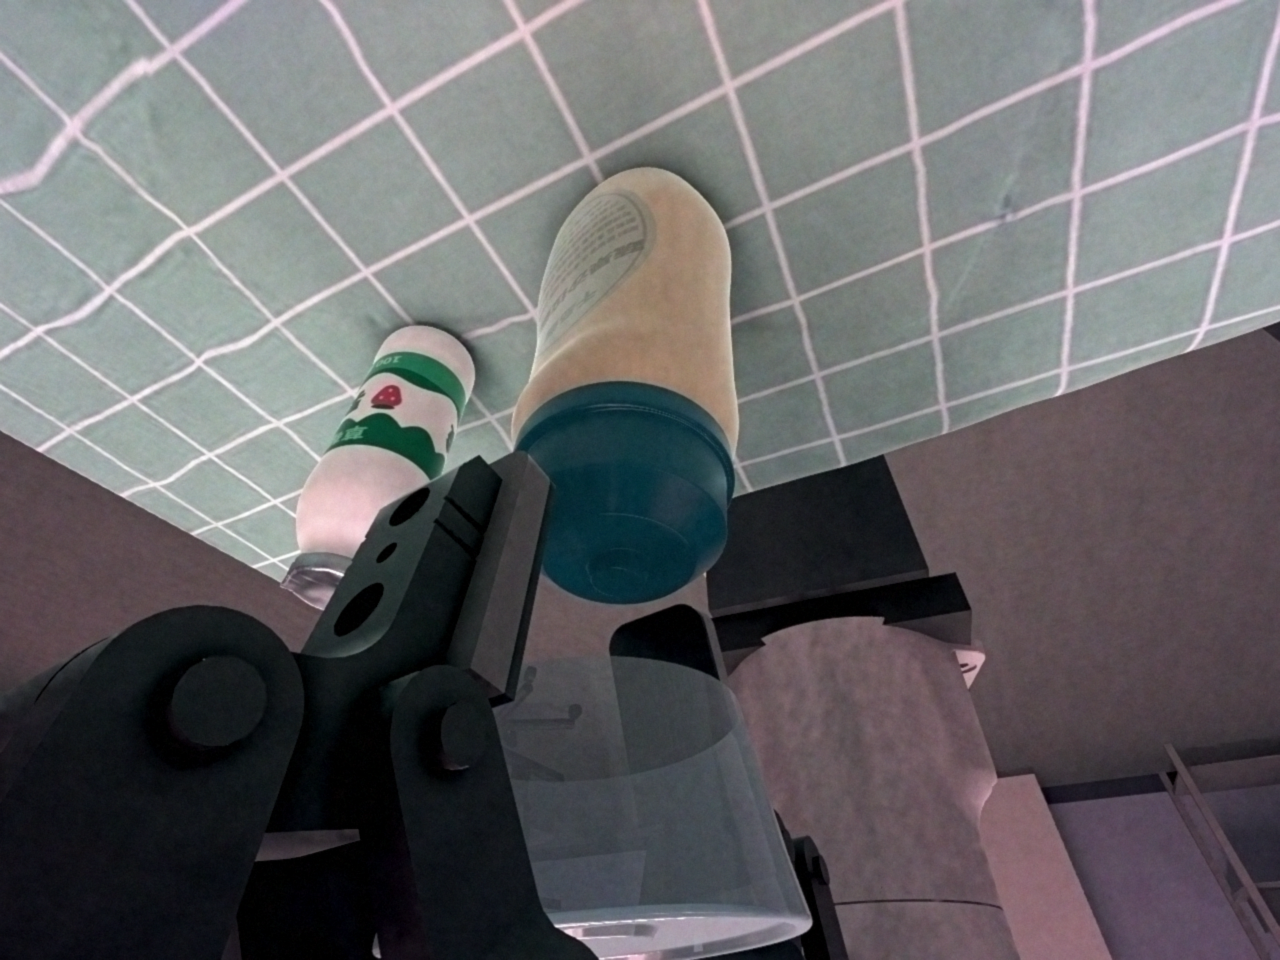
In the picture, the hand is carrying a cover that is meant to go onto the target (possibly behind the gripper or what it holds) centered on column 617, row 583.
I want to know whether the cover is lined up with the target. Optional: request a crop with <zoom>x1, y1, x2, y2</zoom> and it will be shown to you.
<zoom>180, 320, 820, 960</zoom>
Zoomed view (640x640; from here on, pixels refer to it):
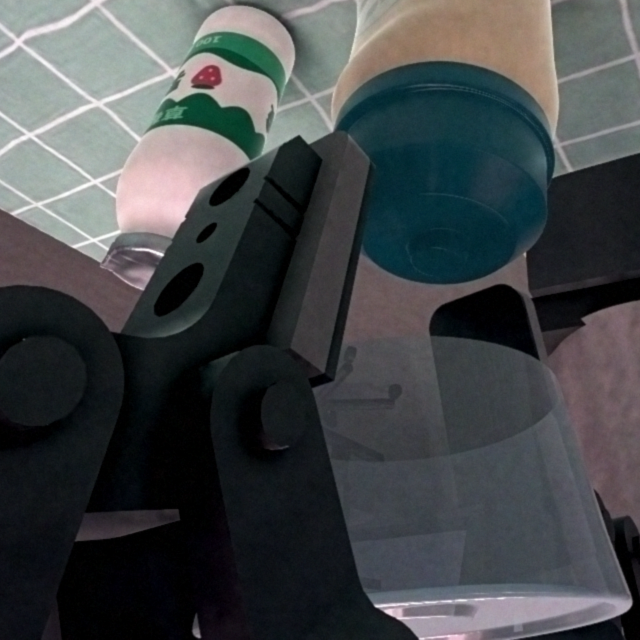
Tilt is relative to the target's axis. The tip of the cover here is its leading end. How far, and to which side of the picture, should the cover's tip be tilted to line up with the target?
5.5° to the right
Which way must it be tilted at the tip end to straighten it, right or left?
right
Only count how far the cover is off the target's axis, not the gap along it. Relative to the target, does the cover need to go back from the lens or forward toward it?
Back from the lens, 3 mm.
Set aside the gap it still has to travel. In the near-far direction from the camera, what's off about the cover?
It's too near the camera.
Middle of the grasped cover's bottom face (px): (402, 410)
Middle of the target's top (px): (437, 263)
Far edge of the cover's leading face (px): (402, 460)
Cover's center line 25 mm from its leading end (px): (406, 620)
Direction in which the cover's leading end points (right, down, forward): [-0.08, -0.72, 0.69]
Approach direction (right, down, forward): [0.01, -0.73, 0.68]
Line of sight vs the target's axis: 57.2 deg
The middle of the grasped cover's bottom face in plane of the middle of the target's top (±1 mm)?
No
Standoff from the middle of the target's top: 28 mm
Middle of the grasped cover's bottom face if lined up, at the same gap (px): (431, 417)
